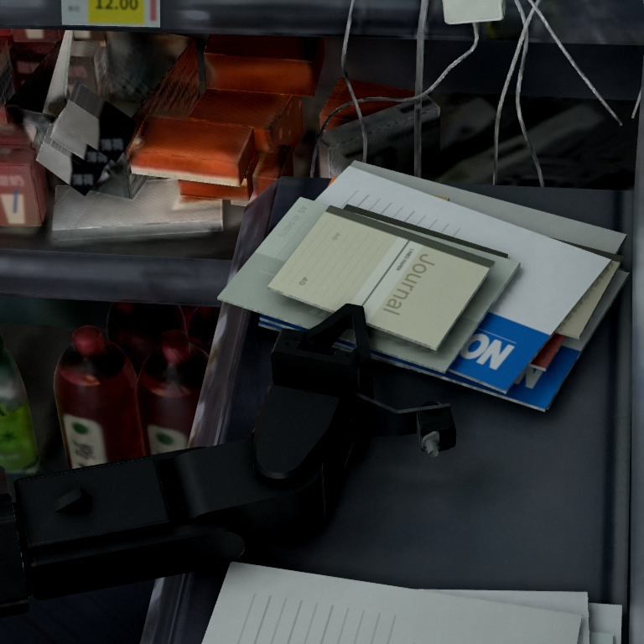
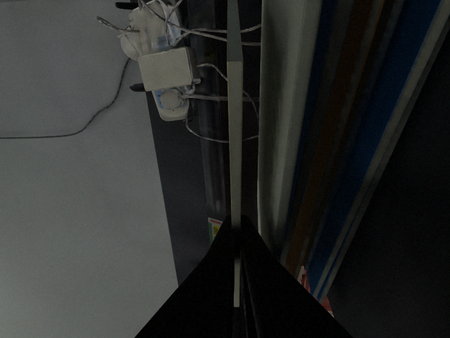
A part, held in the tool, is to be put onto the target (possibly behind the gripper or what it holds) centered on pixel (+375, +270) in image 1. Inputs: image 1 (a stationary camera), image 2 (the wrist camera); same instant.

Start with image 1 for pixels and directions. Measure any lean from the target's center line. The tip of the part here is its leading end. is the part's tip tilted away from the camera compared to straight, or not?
yes
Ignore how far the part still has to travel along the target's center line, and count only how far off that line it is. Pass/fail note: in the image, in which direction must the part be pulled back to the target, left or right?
Left
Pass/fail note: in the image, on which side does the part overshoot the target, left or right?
Right
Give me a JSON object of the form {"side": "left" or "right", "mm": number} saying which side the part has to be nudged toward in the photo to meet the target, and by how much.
{"side": "left", "mm": 4.6}
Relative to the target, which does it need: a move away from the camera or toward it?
away
